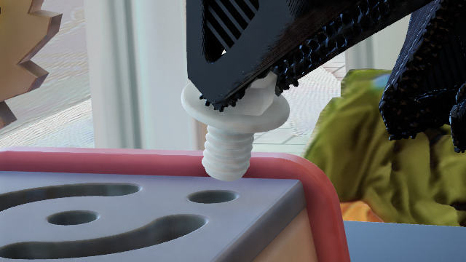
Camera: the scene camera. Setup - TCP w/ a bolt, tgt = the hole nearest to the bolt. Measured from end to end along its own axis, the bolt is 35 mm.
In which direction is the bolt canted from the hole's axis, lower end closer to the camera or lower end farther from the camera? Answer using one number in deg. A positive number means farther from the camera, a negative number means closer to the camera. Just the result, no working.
16
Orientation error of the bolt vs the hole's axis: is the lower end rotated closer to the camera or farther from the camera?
farther
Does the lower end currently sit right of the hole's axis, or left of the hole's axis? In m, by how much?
right, 0.0042 m
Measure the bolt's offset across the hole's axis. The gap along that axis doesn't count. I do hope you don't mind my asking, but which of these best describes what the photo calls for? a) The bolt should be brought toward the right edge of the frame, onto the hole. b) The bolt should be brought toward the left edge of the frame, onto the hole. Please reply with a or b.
b
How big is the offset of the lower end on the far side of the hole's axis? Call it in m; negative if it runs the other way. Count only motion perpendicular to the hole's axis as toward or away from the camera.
-0.0045
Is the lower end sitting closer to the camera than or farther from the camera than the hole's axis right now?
closer
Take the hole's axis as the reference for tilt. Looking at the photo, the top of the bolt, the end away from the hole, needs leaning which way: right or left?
left
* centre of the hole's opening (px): (213, 196)
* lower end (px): (224, 170)
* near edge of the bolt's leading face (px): (224, 181)
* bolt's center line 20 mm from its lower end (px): (233, 115)
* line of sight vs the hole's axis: 76°
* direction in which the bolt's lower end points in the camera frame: [-0.15, 0.88, 0.46]
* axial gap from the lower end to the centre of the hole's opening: 0.0095 m
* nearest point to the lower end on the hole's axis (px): (211, 168)
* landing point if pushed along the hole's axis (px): (226, 199)
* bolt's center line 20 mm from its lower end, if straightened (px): (220, 109)
